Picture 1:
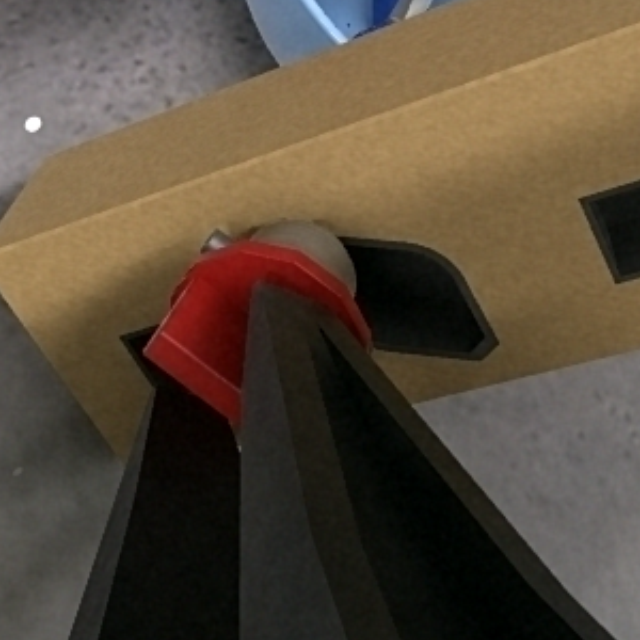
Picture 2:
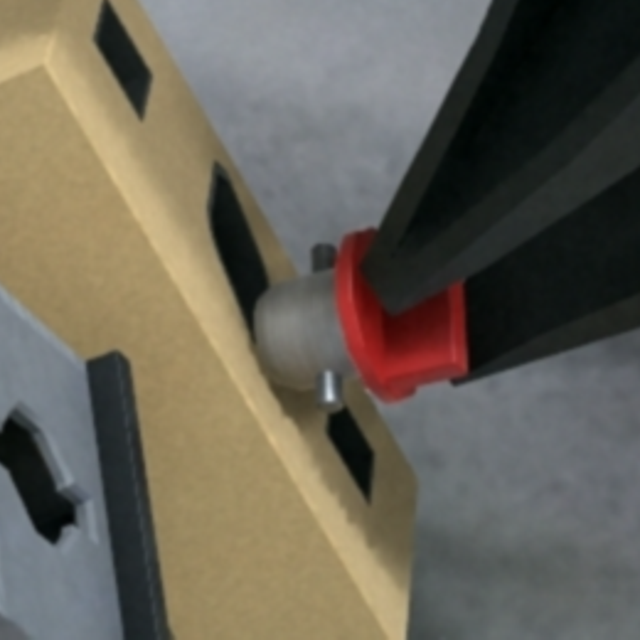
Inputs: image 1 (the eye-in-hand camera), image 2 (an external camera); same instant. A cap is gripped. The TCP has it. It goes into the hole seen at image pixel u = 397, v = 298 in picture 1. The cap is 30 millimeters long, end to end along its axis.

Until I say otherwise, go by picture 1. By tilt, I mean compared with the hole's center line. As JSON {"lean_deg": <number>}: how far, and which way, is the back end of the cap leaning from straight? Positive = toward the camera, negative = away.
{"lean_deg": 5}
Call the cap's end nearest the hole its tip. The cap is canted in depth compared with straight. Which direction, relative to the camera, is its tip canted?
Away from the camera
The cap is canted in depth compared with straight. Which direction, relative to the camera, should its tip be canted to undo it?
Toward the camera
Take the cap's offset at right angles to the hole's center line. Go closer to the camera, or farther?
Farther.
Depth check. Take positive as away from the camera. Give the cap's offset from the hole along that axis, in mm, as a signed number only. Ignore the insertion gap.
-6
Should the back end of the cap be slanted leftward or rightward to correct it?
It should be slanted rightward.
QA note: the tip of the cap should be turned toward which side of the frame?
Left
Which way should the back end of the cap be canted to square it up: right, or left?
It should be canted right.
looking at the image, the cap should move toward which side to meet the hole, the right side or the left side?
the right side
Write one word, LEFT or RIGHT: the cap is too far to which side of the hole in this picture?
LEFT
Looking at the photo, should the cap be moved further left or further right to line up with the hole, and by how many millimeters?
Further right, 14 mm
